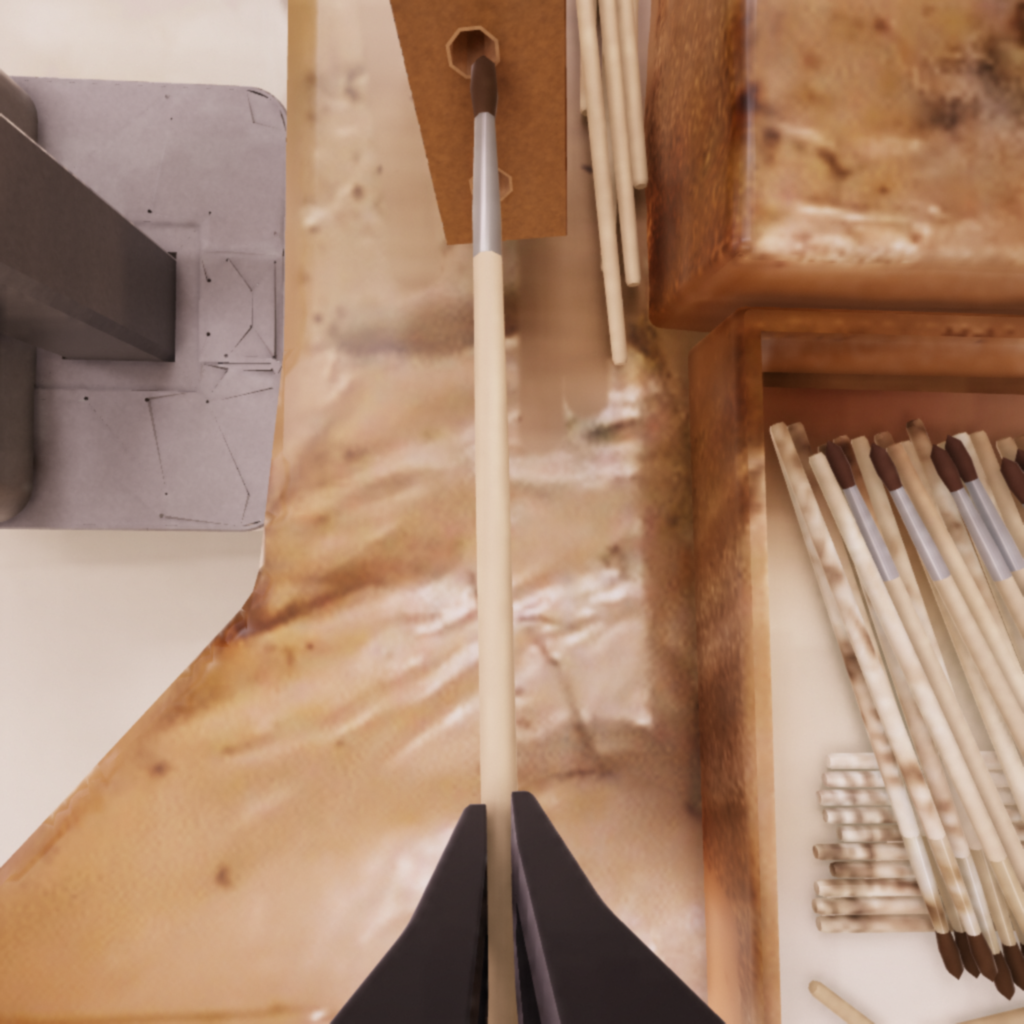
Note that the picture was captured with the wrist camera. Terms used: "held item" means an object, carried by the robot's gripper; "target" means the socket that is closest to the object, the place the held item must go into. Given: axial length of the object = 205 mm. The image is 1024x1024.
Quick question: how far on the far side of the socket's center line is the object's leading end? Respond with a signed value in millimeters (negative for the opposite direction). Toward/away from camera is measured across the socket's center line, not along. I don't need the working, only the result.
-0.6
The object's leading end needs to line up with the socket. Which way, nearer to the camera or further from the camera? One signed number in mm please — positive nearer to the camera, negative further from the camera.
-0.6
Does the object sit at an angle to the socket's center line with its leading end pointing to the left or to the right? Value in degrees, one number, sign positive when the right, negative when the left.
0
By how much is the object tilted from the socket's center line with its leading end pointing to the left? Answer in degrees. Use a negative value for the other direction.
0
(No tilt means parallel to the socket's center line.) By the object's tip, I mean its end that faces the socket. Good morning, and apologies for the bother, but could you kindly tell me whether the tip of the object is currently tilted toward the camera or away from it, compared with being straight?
Toward
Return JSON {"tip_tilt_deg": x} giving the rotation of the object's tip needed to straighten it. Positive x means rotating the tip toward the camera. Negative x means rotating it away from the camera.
{"tip_tilt_deg": -5}
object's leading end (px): (483, 54)
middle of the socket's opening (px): (473, 53)
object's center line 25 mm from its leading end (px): (485, 146)
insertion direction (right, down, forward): [-0.03, -0.94, 0.35]
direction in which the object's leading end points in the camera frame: [-0.03, -0.96, 0.27]
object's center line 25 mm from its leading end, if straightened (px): (485, 138)
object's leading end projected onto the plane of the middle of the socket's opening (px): (483, 50)
